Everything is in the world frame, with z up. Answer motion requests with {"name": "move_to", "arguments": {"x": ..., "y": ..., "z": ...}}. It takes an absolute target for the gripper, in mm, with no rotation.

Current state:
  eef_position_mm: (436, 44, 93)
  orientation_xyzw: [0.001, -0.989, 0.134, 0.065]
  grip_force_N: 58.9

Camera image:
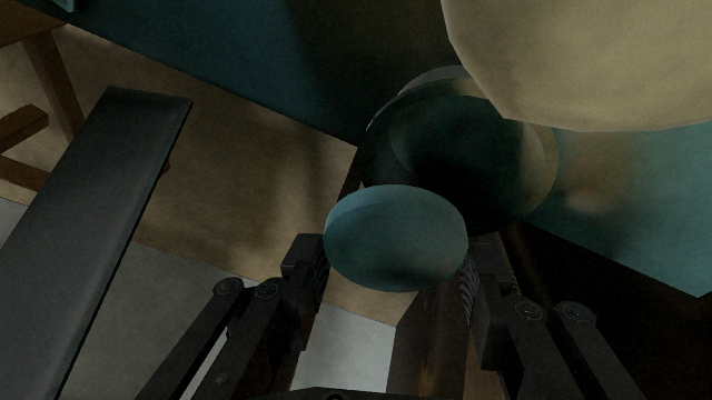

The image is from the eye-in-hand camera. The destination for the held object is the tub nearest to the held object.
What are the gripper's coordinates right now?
(436, 44, 93)
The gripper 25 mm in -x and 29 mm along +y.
{"name": "move_to", "arguments": {"x": 411, "y": 73, "z": 93}}
